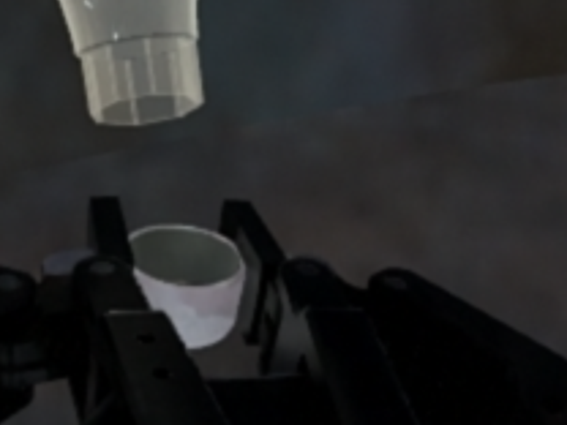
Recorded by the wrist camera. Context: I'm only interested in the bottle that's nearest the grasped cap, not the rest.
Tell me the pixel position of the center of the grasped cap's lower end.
(183, 254)

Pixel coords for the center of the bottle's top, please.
(145, 107)

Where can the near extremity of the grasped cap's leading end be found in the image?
(187, 289)

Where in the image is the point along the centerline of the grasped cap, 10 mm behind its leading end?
(177, 290)

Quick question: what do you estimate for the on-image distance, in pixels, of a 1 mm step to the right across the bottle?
4.6

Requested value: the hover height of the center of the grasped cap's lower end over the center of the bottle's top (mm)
35.9 mm

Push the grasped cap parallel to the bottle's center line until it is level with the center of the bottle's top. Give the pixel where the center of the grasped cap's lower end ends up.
(167, 106)

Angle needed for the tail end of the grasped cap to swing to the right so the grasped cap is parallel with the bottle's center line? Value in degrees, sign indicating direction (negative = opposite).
12

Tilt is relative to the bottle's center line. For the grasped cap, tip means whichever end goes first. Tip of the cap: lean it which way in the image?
Left

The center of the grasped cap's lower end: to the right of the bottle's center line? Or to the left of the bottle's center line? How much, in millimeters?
right, 4.6 mm

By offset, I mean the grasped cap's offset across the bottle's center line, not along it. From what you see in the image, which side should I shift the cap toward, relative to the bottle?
The left

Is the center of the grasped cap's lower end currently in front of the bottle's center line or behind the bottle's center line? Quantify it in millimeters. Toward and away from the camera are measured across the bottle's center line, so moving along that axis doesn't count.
Hard to tell from this view: somewhere between 5.0 mm in front and 5.0 mm behind. I'd look again from closer, or from another side.
